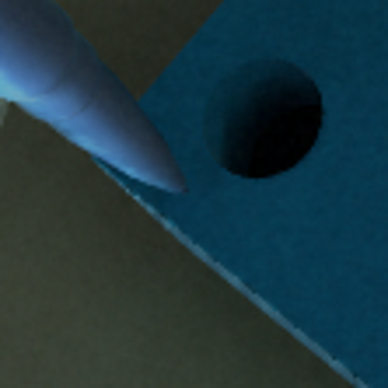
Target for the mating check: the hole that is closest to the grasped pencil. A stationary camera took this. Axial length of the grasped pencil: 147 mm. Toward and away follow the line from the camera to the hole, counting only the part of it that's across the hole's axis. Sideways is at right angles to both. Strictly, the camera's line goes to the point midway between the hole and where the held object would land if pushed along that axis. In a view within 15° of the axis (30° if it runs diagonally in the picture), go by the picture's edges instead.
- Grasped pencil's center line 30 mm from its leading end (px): [35, 55]
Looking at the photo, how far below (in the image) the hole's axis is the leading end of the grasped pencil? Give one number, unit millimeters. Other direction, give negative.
+8.6
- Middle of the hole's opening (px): [262, 118]
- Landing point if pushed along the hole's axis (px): [189, 195]
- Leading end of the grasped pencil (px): [183, 190]
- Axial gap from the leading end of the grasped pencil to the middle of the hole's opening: 1.3 mm
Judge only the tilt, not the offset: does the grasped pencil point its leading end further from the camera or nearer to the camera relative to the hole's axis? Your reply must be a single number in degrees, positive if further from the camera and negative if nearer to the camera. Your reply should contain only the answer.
-1
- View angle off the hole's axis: 30 degrees
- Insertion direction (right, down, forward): [0.38, 0.37, 0.85]
